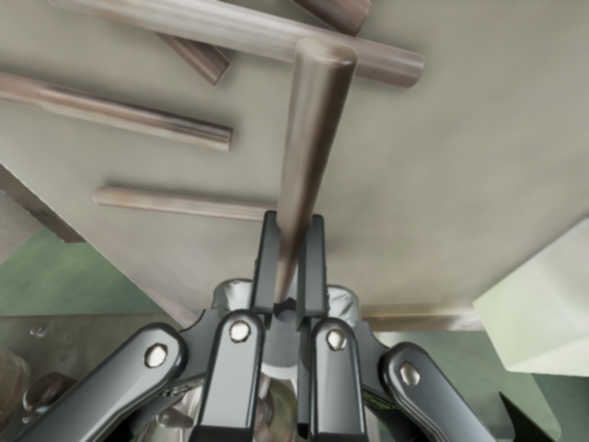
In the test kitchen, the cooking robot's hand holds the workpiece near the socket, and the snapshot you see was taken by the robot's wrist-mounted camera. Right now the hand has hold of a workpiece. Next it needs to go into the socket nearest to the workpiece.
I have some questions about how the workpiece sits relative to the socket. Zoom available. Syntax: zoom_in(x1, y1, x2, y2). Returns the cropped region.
zoom_in(210, 220, 330, 340)
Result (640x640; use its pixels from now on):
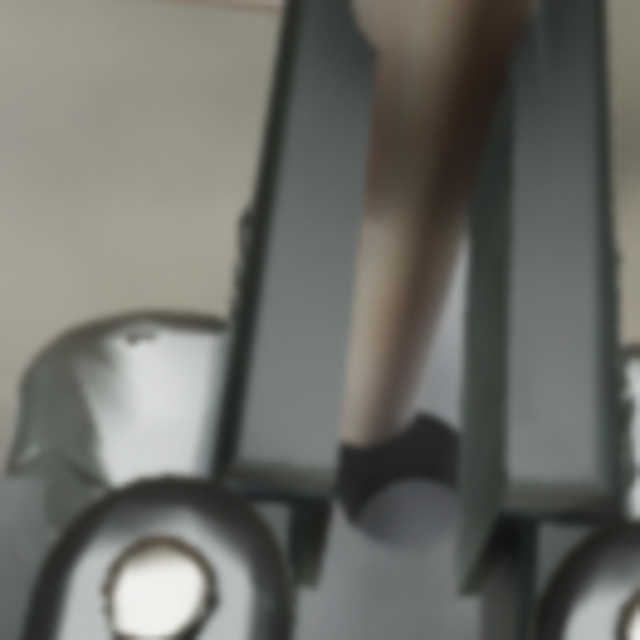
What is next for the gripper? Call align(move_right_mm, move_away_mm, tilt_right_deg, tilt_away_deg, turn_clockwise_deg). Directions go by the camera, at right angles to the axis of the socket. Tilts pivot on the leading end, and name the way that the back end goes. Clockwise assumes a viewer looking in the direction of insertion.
align(3.0, -4.9, -8, 10, 0)
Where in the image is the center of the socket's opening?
(404, 475)
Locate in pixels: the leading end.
(363, 394)
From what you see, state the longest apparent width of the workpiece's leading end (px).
110 px
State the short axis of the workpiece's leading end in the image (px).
107 px
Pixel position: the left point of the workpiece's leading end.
(308, 403)
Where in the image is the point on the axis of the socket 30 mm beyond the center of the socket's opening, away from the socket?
(382, 334)
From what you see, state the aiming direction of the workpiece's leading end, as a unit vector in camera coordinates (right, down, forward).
[-0.13, 0.60, 0.79]
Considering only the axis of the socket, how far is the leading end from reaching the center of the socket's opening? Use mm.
11 mm
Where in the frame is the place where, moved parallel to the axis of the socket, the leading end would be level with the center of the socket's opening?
(371, 441)
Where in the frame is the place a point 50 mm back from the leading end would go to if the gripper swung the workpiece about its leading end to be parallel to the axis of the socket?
(306, 94)
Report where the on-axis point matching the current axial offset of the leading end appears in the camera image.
(397, 430)
